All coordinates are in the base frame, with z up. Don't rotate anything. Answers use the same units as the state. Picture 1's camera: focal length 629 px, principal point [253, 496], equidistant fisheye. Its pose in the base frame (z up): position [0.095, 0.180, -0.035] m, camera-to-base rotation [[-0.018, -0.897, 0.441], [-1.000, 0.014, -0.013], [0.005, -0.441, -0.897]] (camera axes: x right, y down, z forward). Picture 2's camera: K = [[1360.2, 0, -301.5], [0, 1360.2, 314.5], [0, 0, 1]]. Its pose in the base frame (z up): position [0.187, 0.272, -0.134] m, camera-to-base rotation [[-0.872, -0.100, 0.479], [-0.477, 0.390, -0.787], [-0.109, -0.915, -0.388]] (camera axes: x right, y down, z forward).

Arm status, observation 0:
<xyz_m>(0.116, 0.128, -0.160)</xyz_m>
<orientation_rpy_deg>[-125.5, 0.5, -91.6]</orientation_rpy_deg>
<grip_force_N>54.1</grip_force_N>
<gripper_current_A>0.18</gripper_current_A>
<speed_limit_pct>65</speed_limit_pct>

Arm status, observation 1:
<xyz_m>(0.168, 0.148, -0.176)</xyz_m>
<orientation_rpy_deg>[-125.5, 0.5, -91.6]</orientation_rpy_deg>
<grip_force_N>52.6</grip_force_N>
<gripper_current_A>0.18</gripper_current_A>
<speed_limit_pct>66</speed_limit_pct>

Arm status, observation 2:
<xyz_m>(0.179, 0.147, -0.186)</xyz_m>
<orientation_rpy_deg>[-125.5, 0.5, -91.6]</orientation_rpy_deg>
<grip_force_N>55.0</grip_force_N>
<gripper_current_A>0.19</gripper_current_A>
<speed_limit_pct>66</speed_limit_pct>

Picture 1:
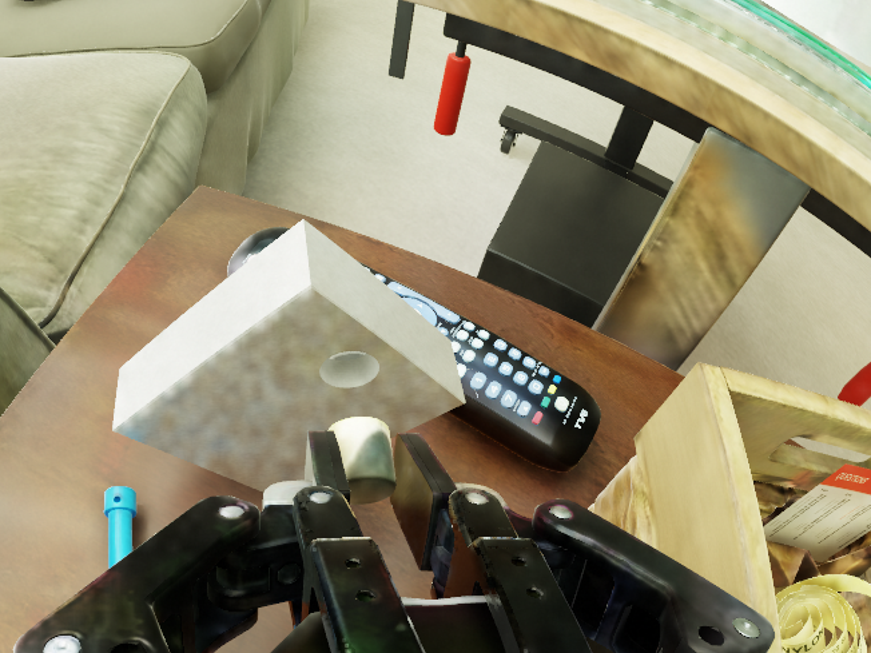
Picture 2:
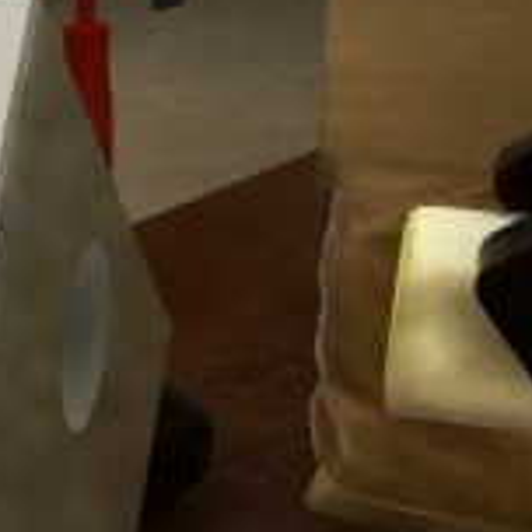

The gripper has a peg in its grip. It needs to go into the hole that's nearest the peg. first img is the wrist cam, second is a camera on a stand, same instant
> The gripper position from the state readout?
(0.179, 0.147, -0.186)
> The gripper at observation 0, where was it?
(0.116, 0.128, -0.160)
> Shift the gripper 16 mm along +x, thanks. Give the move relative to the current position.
(0.016, 0.000, 0.000)
